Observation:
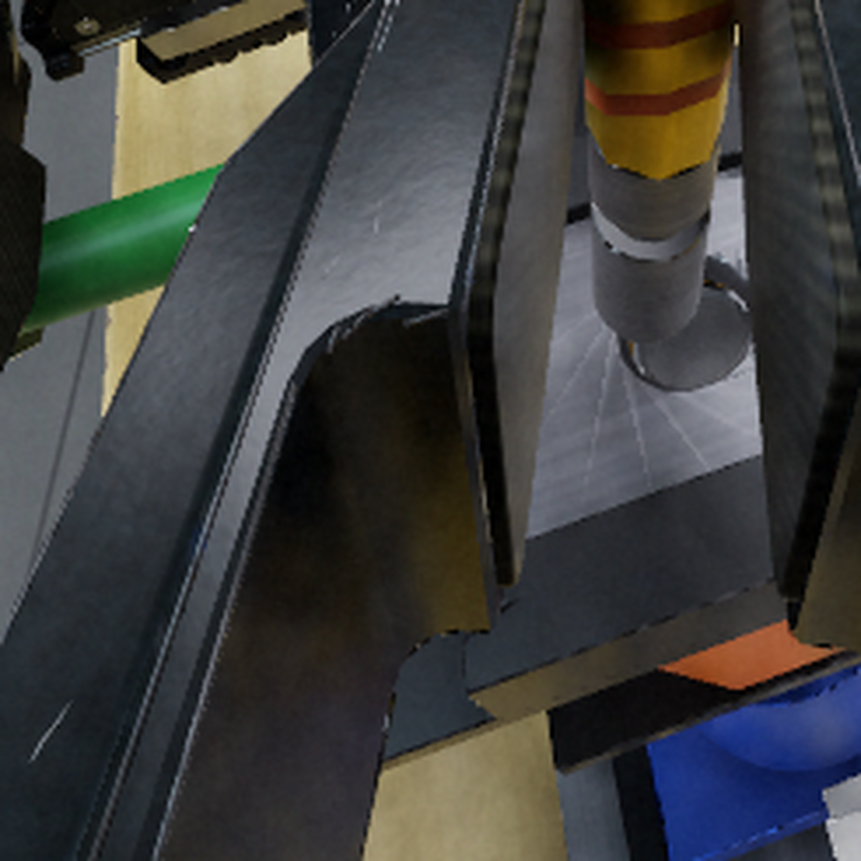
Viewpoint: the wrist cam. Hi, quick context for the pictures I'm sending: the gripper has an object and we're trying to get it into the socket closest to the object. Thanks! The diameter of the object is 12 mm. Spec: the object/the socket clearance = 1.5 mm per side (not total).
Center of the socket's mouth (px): (685, 319)
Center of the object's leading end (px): (645, 301)
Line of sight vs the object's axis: 26°
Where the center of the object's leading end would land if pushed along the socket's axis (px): (660, 337)
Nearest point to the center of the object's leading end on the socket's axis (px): (672, 283)
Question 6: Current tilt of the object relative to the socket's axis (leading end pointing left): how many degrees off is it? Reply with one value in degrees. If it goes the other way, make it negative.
11
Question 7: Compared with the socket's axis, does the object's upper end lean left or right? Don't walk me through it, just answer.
Right
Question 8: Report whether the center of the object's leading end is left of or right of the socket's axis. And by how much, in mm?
Left, 3 mm
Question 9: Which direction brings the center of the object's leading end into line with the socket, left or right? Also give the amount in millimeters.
Right, 3 mm
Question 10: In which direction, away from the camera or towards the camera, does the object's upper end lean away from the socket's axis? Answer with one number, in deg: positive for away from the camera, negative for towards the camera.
-8
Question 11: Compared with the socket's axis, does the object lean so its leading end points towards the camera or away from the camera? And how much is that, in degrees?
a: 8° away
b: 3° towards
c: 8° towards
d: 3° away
a
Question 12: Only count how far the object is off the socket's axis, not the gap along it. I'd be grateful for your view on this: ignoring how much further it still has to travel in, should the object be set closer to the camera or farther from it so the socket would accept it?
farther
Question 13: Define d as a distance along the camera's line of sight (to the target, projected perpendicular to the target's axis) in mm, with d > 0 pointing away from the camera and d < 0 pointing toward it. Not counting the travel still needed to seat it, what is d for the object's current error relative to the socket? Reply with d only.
-1
